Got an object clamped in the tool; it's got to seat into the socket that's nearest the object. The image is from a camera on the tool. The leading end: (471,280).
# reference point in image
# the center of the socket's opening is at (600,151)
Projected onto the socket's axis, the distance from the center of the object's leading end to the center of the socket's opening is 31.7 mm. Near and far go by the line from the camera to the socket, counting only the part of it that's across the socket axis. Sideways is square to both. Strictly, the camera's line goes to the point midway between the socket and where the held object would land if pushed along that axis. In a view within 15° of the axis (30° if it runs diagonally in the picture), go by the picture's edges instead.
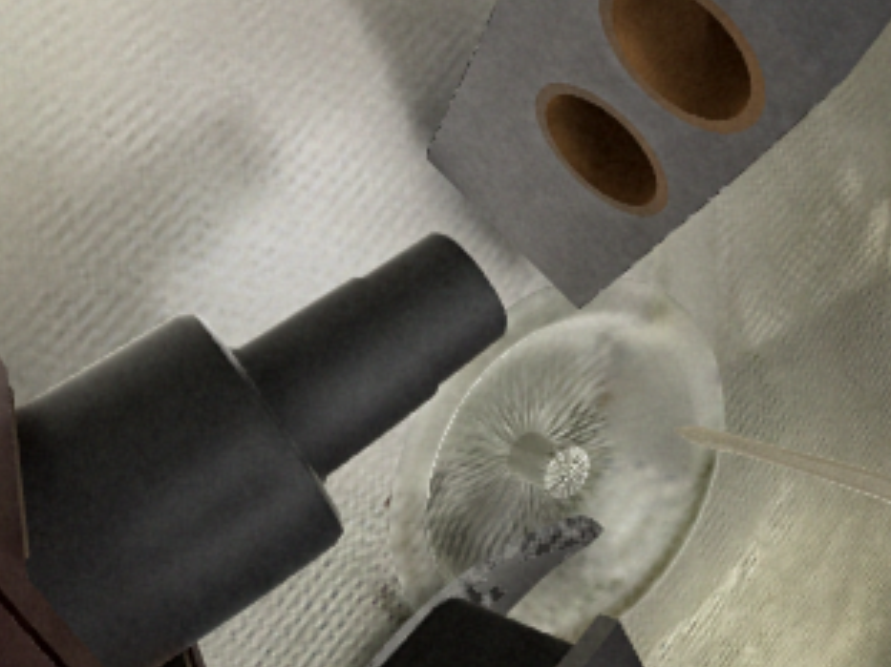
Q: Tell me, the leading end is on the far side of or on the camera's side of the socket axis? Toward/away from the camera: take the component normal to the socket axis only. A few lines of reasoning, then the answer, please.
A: Leading end at (471,280), socket at (600,151)
Gap along the axis ≈ 31.7 mm
Pushed straight in, it lands at (619,133)
Its miss has a component of 26.4 px towards the camera
Scale that way ≈ 3.12 px/mm
Offset = 26.4 / 3.12 = 8.5 mm
Answer: Camera's side

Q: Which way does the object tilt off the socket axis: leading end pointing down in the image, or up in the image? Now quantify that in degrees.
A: Down, 8°

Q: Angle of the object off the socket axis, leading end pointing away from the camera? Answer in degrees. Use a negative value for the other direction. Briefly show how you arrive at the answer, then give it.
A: If it were straight, the object would be seen about 72° from end-on
It's seen about 76° from end-on
Its rear end leans 76 - 72 = 4° away from the camera, so its leading end points towards the camera
Answer: -4

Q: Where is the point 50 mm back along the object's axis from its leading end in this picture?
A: (159,492)

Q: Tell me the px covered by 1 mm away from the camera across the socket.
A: 3.0

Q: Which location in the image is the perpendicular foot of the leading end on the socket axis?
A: (456,292)
